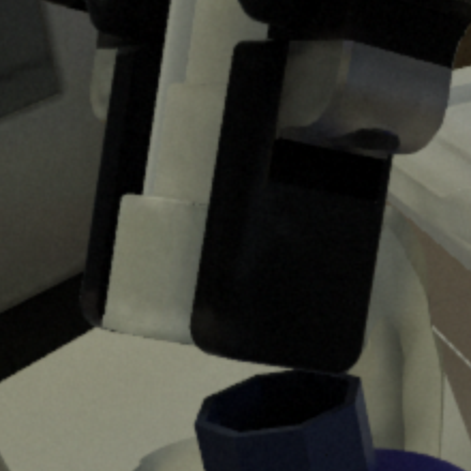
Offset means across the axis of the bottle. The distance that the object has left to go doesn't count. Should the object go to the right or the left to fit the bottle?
It should go to the right.
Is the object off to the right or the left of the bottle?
It's off to the left.
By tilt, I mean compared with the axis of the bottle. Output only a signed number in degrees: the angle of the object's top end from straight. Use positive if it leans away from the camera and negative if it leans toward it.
16
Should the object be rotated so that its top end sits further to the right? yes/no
no
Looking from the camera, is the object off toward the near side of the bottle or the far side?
Far side
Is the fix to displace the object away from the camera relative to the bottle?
No
